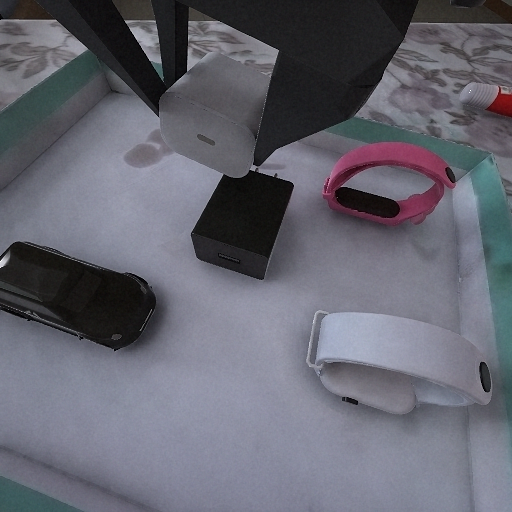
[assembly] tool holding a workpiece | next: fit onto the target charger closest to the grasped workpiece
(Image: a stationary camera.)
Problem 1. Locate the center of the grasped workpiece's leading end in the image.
[220, 140]
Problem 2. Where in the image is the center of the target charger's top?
[246, 205]
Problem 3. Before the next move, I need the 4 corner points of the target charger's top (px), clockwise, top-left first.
[229, 162], [294, 182], [266, 257], [190, 232]
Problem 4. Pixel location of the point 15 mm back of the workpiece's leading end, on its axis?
[224, 113]
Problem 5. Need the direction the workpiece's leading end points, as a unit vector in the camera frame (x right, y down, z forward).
[-0.26, 0.47, 0.84]
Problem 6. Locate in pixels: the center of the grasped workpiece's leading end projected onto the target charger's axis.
[247, 181]
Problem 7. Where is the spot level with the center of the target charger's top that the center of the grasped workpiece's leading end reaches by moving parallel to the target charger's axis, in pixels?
[221, 166]
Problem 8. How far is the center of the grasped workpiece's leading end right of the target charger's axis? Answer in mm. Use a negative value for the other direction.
-13.3
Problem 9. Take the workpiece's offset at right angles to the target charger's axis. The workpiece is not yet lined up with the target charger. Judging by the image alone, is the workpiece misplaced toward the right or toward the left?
Toward the left
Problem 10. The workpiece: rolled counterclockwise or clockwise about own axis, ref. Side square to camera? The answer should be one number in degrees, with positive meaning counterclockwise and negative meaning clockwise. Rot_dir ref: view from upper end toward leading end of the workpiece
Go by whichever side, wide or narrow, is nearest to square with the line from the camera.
-16
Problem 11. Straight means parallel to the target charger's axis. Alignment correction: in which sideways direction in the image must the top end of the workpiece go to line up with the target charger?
Left
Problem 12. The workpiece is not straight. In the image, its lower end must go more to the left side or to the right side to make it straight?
right
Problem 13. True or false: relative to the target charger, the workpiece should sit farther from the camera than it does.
False
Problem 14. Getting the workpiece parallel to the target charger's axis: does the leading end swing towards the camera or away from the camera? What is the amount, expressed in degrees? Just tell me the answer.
0 degrees
